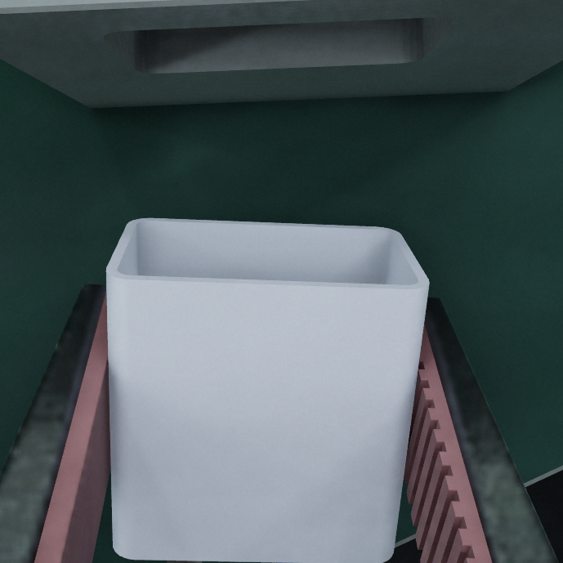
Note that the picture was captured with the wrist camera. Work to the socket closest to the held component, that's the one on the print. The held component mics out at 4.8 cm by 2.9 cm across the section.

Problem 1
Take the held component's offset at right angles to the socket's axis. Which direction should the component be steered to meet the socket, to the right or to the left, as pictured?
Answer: It should be steered to the right.
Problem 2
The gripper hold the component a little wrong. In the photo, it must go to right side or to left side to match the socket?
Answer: Right side
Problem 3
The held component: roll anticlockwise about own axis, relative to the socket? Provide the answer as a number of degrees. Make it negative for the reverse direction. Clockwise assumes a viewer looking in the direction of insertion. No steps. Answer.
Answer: -3
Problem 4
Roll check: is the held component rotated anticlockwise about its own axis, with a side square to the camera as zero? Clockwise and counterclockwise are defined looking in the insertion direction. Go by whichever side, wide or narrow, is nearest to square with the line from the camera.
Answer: no
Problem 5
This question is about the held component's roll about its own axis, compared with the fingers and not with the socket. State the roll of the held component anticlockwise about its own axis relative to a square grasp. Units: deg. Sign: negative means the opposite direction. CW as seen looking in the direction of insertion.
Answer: 0
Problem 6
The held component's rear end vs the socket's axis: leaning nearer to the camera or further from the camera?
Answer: further
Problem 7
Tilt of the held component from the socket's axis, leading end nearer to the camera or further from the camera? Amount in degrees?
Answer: 17 deg nearer
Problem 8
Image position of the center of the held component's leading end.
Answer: (267,249)
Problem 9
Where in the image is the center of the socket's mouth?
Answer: (278,49)
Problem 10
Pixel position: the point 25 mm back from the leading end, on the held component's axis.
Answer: (259,385)
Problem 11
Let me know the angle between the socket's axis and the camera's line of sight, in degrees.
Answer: 78
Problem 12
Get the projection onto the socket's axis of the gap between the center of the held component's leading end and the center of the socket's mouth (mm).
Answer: 32.1
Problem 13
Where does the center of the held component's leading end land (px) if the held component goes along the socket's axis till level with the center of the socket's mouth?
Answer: (259,49)
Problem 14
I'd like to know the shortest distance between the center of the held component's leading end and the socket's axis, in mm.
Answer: 3.0
